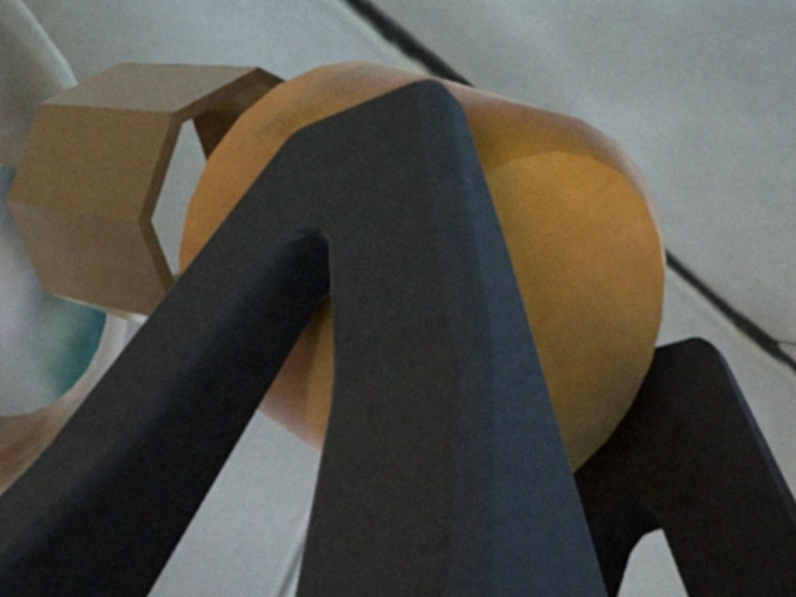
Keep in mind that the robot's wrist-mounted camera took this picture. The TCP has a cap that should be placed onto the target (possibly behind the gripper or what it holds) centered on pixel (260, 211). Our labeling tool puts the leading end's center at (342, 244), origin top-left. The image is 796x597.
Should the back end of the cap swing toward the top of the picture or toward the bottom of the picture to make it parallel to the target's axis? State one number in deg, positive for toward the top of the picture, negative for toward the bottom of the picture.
11

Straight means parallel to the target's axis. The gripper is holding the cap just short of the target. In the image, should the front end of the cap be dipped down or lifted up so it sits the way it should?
down

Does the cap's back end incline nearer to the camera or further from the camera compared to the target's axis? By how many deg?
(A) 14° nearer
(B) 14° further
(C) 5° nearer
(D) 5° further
C

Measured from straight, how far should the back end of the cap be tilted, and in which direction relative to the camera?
5°, away from the camera

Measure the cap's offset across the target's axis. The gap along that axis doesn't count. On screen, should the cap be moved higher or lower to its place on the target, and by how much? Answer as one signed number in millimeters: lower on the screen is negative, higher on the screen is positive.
+2 mm

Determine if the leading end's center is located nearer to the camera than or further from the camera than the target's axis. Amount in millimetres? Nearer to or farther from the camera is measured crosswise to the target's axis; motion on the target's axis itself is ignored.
3 mm nearer

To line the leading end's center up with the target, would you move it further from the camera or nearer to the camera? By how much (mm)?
3 mm further
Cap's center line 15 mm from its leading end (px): (438, 293)
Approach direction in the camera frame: [-0.68, -0.12, 0.73]
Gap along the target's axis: 17 mm
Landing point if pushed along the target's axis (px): (233, 227)
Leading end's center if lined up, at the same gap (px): (370, 227)
